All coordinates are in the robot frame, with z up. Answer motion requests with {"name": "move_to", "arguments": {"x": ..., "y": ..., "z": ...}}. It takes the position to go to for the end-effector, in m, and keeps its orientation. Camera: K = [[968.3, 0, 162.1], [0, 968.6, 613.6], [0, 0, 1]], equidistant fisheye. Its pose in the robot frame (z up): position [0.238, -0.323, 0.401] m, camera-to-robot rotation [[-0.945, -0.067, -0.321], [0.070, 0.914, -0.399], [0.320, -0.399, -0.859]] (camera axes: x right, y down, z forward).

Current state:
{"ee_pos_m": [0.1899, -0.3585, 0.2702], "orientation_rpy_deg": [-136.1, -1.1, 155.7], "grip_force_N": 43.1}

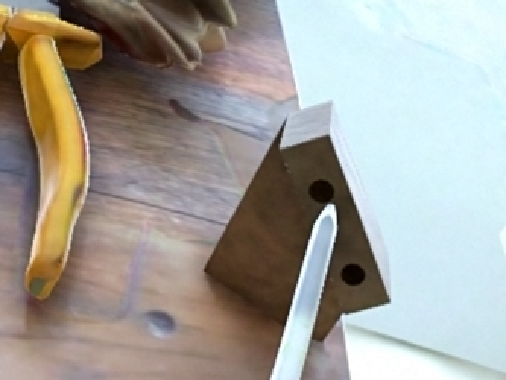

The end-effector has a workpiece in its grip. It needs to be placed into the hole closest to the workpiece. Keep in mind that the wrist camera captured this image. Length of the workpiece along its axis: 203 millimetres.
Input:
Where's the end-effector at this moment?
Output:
[0.1899, -0.3585, 0.2702]

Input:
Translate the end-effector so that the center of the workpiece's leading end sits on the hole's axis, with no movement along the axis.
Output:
{"name": "move_to", "arguments": {"x": 0.1931, "y": -0.3601, "z": 0.2715}}
